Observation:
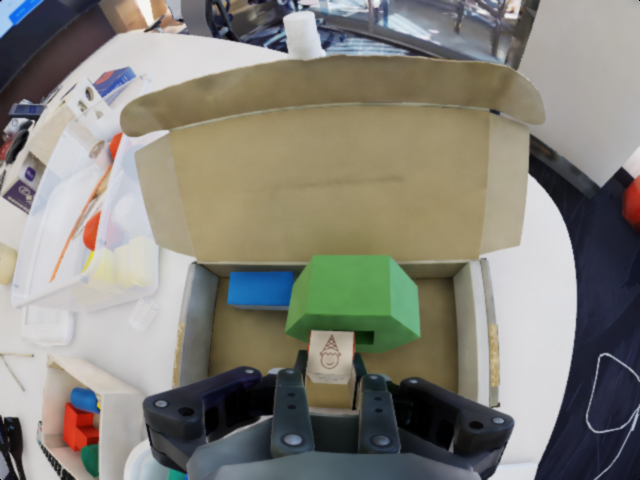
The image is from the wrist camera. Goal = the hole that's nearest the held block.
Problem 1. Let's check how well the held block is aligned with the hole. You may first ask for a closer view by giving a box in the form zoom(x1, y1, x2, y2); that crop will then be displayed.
zoom(250, 260, 400, 410)
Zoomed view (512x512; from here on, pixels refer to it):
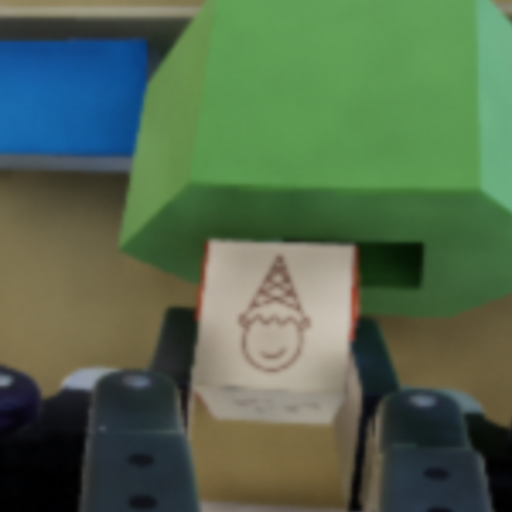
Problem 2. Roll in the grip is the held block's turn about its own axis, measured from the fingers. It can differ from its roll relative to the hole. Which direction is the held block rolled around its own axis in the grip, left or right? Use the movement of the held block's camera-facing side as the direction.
left
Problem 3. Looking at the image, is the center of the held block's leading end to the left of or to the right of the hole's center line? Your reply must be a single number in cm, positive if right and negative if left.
-1.12
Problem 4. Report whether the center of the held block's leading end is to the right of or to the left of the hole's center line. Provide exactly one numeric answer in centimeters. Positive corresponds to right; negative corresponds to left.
-1.12
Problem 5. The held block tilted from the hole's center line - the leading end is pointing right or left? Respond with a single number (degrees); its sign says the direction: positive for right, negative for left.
-1
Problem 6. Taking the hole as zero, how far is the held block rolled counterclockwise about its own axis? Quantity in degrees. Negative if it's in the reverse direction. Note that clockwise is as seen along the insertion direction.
-1
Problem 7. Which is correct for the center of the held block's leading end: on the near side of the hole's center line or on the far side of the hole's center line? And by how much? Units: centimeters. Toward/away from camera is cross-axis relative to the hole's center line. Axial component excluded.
Can't tell exactly from this view: probably between 0.50 cm to the near side and 0.50 cm to the far side. I'd look again from closer, or from another side.
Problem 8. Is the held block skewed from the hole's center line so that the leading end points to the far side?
yes
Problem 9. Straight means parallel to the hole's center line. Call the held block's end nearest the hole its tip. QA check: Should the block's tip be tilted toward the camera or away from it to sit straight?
The tip should be tilted 4° toward the camera.
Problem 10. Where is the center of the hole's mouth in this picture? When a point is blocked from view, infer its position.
[345, 265]
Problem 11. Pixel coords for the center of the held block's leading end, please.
[287, 269]
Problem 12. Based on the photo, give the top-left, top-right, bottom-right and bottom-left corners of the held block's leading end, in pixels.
[205, 238], [358, 243], [359, 295], [226, 291]
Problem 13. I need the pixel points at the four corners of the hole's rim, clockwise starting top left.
[259, 237], [424, 242], [421, 288], [278, 284]
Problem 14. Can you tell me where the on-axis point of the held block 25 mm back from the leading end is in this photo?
[276, 394]
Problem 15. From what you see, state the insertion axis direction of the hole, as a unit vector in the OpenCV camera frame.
[0.11, -0.79, 0.60]
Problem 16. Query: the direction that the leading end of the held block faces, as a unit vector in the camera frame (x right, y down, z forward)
[0.10, -0.75, 0.65]
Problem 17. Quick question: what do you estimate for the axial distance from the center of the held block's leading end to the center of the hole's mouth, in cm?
0.24 cm
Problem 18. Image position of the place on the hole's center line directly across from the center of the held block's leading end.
[344, 277]
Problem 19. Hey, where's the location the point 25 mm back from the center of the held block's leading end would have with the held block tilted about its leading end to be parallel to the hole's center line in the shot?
[274, 395]
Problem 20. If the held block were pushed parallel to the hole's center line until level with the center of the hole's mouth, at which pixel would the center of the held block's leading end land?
[288, 258]
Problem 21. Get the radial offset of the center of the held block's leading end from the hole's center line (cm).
1.15 cm
